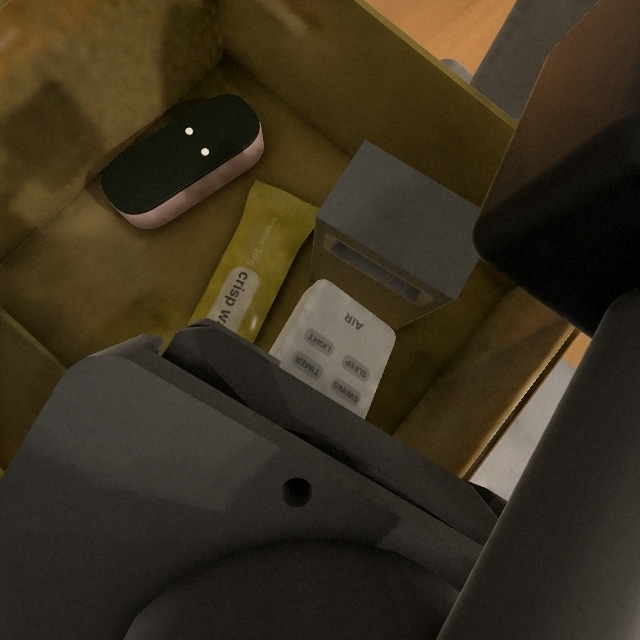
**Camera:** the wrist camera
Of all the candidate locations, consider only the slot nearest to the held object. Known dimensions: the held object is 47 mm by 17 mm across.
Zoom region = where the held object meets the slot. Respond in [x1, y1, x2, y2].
[230, 190, 460, 420]
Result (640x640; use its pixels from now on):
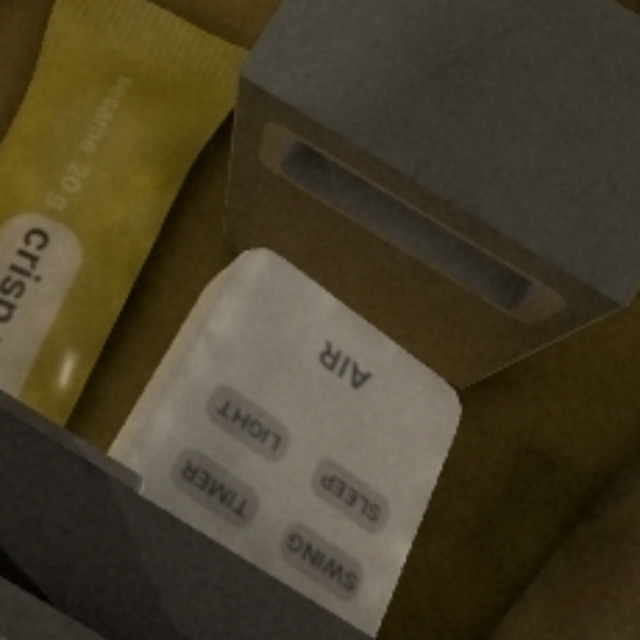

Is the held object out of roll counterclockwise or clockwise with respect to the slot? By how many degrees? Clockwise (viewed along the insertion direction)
Clockwise, 16°

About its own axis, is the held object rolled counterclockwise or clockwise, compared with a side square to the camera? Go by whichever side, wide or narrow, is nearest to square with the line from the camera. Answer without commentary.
Clockwise

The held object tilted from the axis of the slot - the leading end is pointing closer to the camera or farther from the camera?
Farther

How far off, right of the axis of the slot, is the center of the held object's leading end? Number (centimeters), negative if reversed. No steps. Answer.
0.02

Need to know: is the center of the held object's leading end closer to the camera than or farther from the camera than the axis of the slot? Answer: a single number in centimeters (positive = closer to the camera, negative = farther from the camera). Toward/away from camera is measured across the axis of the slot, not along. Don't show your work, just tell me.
0.03
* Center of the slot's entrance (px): (405, 227)
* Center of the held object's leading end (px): (343, 332)
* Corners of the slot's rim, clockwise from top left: (288, 133), (546, 290), (511, 313), (278, 172)
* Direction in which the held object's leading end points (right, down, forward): [0.41, -0.76, 0.51]
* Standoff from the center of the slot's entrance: 2.17 cm
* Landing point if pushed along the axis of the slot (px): (406, 228)
